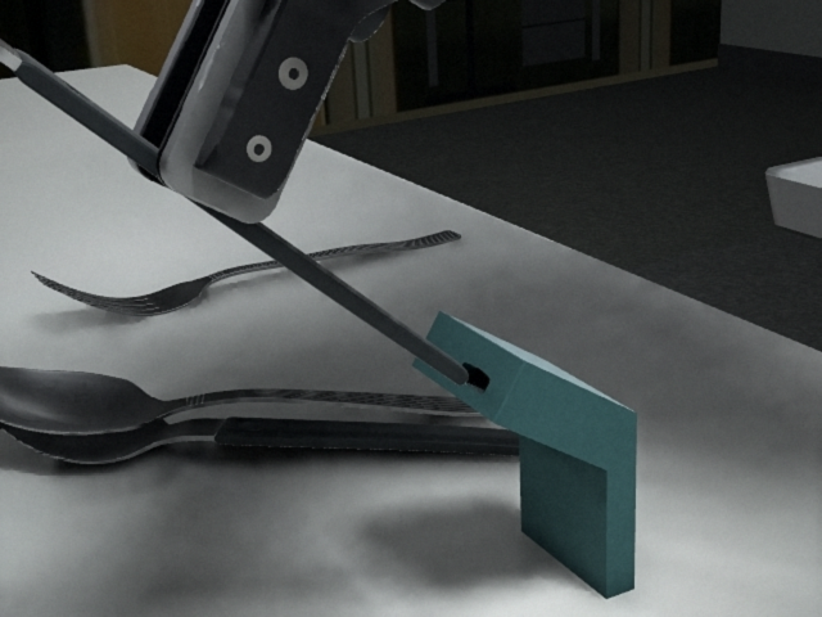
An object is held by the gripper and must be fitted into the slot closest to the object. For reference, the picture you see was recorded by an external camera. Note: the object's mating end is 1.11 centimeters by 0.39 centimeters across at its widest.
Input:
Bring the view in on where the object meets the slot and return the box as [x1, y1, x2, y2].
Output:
[300, 260, 520, 480]
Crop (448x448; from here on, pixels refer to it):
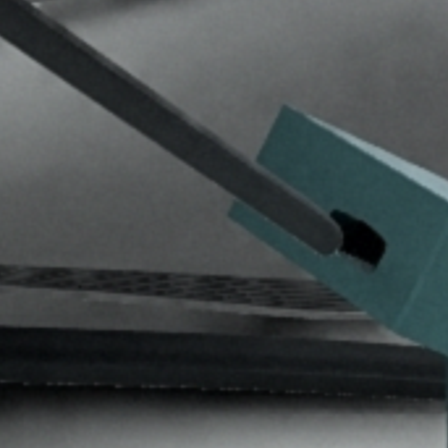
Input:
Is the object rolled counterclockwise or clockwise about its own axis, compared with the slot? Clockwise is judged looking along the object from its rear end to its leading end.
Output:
Clockwise
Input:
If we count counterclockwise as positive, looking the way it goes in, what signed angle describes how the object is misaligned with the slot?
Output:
-5°
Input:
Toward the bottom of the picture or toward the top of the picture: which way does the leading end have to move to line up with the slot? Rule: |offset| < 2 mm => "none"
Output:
none
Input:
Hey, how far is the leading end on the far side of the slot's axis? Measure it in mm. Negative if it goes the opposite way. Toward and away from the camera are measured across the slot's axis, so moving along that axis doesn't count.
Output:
-2
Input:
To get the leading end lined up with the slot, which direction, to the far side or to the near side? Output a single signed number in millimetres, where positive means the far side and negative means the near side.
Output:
2
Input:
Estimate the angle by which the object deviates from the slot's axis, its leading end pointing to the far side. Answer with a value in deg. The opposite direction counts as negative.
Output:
1
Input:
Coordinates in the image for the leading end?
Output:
(323, 232)
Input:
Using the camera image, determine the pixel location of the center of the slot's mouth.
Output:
(353, 239)
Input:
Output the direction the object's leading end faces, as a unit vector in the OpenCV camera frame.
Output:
[0.68, 0.49, 0.55]
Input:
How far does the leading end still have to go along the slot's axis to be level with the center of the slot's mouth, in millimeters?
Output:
5 mm
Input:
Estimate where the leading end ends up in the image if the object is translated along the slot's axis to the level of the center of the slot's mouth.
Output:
(360, 248)
